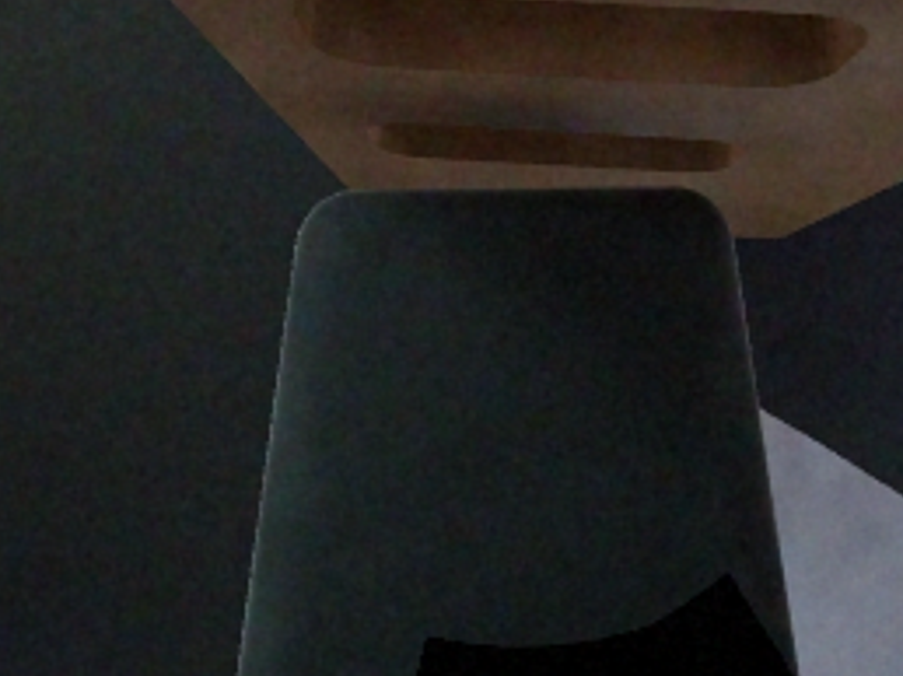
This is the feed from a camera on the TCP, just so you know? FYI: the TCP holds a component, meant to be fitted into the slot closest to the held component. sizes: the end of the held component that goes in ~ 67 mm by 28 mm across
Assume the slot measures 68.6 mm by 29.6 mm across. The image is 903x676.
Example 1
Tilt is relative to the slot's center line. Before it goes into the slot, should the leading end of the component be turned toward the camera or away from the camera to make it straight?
toward
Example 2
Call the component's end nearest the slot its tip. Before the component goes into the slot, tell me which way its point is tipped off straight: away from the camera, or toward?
Away
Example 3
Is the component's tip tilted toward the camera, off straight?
No.
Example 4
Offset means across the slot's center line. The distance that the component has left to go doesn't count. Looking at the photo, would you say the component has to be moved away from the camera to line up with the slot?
Yes
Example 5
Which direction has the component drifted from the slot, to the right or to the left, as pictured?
It has drifted to the left.
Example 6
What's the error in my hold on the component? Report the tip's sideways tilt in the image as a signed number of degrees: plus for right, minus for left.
-3.7°
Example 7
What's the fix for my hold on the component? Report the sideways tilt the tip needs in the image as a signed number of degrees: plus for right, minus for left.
3.7°
